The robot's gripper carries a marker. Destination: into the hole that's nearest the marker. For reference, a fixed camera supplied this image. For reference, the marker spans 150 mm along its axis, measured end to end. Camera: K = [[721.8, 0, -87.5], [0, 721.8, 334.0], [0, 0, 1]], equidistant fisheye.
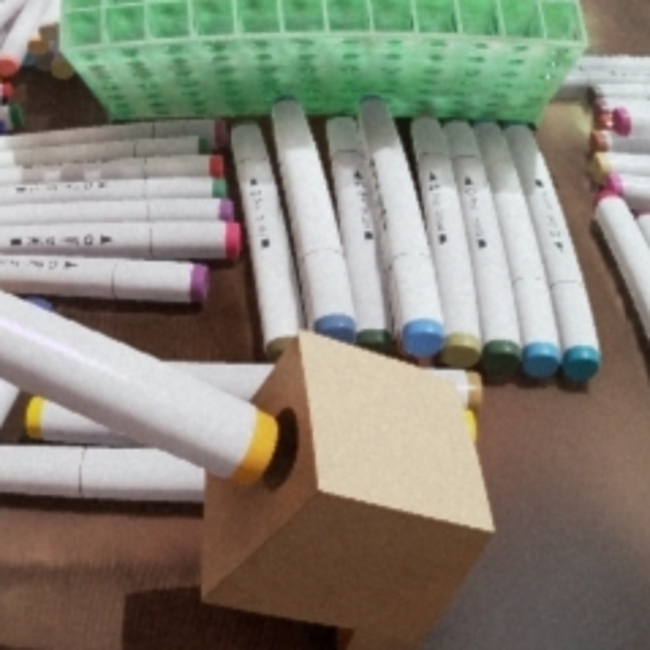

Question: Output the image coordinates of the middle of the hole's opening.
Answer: [279, 449]
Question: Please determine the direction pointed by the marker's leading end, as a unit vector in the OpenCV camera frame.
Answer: [0.89, 0.40, -0.20]
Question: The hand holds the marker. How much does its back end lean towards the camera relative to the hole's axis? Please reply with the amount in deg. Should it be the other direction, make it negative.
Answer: -7
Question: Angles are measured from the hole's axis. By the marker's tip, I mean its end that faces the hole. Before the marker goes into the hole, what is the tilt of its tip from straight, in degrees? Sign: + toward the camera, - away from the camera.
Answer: +7°
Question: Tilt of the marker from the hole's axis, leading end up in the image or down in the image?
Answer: Down
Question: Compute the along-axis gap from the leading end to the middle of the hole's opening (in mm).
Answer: 2 mm
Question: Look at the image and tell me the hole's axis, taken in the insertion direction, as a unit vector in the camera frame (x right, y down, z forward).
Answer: [0.96, 0.26, -0.09]
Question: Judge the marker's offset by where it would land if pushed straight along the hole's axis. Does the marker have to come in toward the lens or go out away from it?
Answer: in
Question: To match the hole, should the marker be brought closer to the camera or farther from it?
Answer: Closer
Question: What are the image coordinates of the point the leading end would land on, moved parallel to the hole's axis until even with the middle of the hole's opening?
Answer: [270, 454]
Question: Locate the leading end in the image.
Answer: [262, 452]
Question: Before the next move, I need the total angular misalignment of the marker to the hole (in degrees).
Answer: 11°
